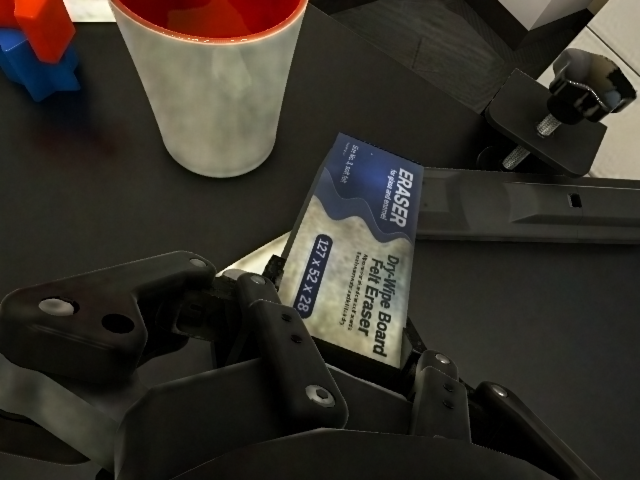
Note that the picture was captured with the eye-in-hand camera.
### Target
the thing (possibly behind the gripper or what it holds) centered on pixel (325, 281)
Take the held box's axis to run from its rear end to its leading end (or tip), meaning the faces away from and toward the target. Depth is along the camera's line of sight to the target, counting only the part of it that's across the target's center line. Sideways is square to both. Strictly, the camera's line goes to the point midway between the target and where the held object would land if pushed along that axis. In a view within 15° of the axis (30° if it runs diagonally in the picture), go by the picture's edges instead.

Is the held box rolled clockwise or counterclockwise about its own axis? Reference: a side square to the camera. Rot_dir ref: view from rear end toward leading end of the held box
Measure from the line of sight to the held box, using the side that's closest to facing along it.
Counterclockwise
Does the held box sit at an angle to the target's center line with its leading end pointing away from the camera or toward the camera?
Toward
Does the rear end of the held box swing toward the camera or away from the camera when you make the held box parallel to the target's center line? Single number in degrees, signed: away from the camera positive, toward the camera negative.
-16
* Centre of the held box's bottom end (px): (338, 259)
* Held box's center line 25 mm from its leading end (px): (355, 227)
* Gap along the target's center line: 33.1 mm
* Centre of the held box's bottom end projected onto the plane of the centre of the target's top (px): (325, 281)
